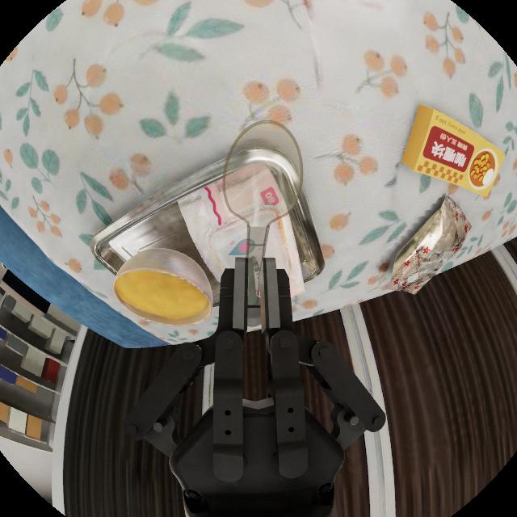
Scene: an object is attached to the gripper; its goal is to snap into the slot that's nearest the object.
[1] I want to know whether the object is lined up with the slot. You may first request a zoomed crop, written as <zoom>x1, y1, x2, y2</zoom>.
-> <zoom>190, 230, 290, 330</zoom>
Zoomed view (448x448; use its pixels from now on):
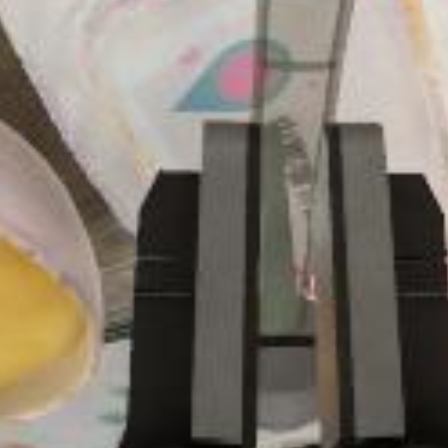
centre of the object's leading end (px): (270, 333)
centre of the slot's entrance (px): (282, 340)
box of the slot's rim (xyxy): [249, 334, 316, 347]
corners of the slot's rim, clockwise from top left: (249, 335), (315, 334), (316, 346), (249, 347)
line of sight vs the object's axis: 24°
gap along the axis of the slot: 1.6 mm
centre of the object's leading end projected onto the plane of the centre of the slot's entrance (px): (270, 338)
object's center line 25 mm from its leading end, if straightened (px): (279, 247)
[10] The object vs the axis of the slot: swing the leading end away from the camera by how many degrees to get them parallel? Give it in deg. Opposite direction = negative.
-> -7
